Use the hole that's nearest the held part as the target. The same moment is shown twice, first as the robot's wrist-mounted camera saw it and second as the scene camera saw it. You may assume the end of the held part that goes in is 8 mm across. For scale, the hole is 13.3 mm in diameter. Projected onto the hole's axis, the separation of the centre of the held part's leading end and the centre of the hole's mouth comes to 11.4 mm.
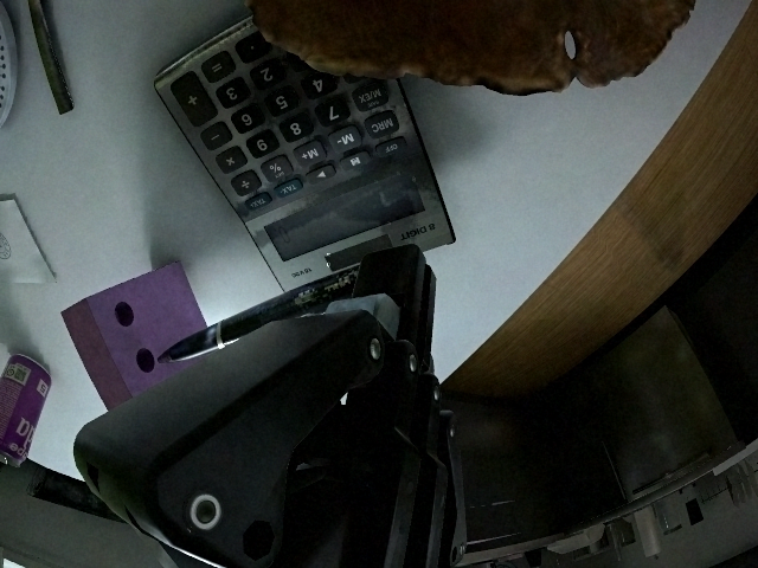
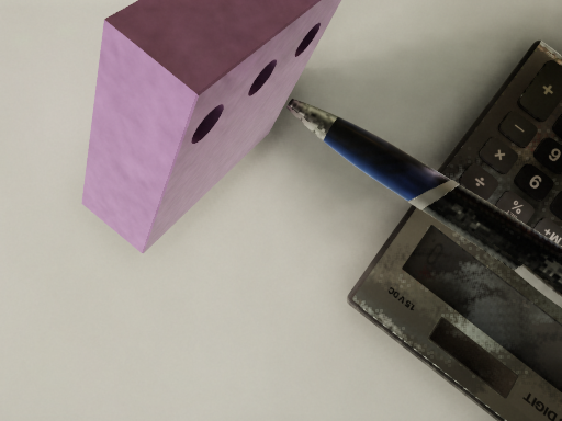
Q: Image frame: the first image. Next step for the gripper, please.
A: Swing the held part's tail end 3° down in the image and 6° away from the camera, pivoting on its leading end. Shift the held part 2.0 mm up in the image. Then slide it straight in.
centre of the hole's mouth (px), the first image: [145, 360]
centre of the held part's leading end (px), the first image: [159, 360]
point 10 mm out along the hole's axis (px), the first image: [157, 356]
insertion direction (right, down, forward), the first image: [-0.94, 0.29, 0.18]
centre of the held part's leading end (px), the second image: [289, 103]
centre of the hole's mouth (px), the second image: [262, 78]
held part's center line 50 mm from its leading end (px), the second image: [434, 194]
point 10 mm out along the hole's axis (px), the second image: [288, 98]
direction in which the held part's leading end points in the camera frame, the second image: [-0.84, -0.54, 0.07]
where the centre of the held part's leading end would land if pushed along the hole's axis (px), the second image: [259, 79]
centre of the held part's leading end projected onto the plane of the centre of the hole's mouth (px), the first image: [146, 364]
